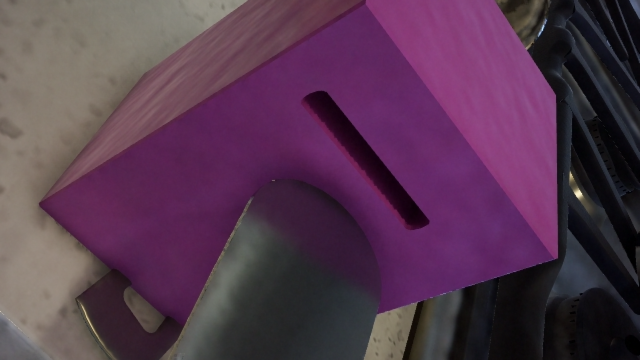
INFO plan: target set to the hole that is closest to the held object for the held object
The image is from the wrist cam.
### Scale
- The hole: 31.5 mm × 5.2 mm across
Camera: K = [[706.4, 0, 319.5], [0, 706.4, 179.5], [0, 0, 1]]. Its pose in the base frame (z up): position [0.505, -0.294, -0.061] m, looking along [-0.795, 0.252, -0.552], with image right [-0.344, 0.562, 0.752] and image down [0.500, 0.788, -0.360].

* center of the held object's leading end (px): (337, 204)
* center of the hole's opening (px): (367, 164)
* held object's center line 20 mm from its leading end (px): (300, 295)
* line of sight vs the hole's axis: 40.0°
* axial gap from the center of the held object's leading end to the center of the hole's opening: 5 mm
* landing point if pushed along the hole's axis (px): (343, 185)
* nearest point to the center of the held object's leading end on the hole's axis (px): (362, 183)
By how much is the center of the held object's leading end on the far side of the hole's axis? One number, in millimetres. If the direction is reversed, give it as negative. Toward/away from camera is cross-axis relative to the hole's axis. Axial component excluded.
+6
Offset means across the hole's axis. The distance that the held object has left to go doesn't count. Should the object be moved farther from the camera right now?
No
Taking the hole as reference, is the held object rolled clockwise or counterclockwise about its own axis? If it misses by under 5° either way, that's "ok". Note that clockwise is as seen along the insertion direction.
counterclockwise
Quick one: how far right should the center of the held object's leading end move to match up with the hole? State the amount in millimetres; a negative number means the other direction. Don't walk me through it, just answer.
+3
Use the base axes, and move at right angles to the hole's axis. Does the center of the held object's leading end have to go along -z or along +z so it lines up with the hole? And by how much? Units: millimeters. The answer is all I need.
+z, 7 mm
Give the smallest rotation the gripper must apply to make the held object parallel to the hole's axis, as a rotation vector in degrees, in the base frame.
[0, -2, 1]
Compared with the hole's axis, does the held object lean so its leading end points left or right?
right
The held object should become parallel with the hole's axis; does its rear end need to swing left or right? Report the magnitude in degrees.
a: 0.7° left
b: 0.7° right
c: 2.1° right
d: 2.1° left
c
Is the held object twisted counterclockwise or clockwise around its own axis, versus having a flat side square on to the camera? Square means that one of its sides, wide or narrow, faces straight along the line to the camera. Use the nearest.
clockwise
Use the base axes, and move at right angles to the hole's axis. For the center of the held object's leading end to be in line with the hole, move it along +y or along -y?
-y
